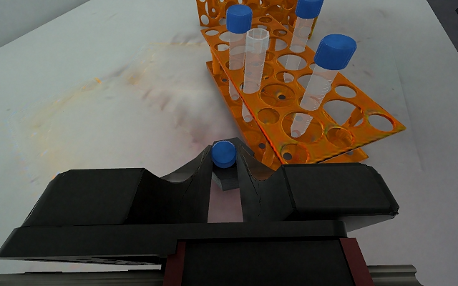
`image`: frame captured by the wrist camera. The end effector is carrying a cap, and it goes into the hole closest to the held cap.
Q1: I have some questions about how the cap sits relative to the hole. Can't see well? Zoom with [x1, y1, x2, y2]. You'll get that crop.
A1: [170, 110, 270, 210]
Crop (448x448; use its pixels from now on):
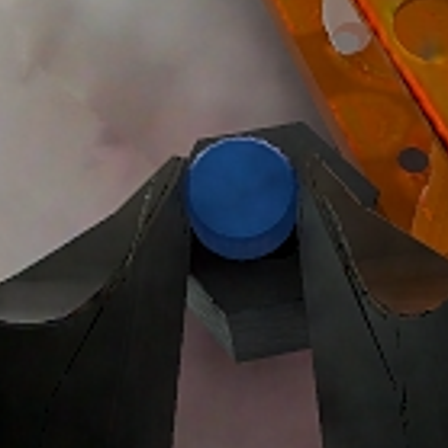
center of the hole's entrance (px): (267,209)
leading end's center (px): (243,206)
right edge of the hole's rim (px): (322,203)
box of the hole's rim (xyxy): [211, 162, 323, 260]
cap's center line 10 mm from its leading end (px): (241,191)
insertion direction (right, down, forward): [0.04, 0.55, 0.84]
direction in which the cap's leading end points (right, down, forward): [0.01, 0.34, 0.94]
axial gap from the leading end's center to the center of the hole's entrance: 2.5 mm
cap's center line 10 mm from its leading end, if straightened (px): (239,180)
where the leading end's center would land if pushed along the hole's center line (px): (244,212)
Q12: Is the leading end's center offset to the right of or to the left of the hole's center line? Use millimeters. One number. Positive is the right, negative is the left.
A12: -4.6
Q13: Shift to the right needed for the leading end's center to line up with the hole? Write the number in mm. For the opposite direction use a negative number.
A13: 4.6
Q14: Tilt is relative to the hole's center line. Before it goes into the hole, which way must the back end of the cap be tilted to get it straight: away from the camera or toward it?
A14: The back end must be tilted 13° away from the camera.
